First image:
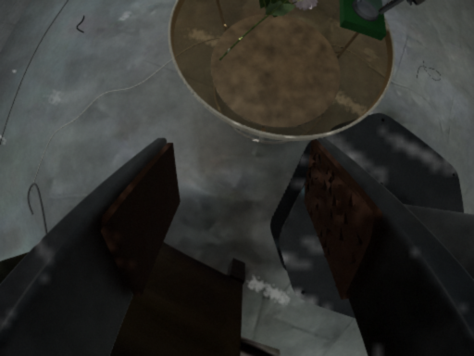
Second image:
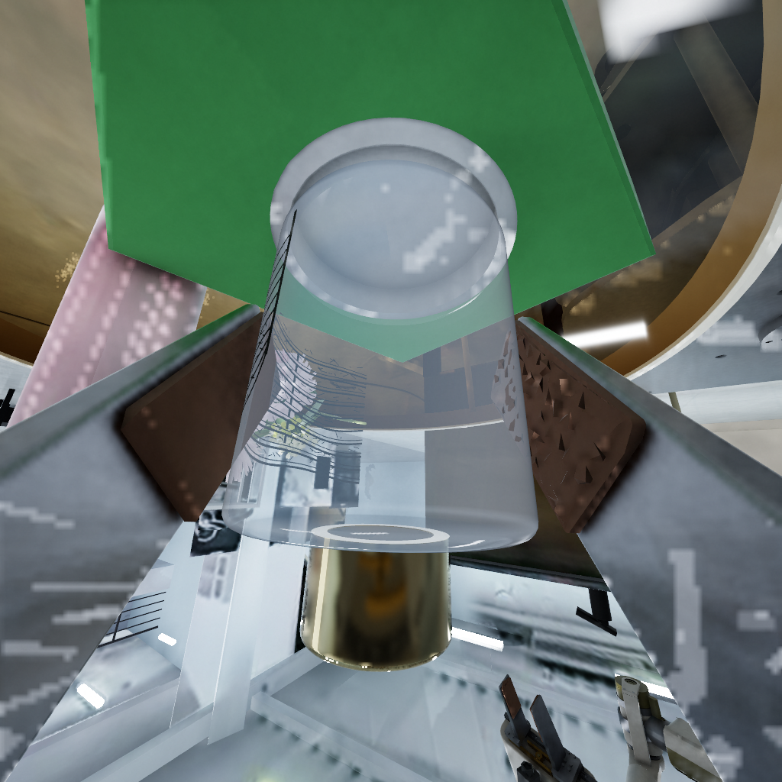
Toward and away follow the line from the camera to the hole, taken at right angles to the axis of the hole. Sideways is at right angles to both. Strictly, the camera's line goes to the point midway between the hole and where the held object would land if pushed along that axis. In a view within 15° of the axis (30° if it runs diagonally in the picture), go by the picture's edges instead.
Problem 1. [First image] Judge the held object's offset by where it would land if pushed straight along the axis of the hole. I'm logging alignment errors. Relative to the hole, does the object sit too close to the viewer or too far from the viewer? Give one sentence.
It sits too far from the viewer.

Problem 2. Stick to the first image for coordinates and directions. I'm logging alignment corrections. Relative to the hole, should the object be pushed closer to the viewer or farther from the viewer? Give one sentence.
It should be pushed closer to the viewer.

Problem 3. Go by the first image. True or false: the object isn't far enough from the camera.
False

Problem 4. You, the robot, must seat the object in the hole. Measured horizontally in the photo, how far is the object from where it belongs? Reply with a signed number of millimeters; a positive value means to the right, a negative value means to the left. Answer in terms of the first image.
+2 mm

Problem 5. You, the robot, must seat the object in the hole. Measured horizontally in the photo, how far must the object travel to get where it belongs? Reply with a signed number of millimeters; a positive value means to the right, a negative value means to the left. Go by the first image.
-2 mm
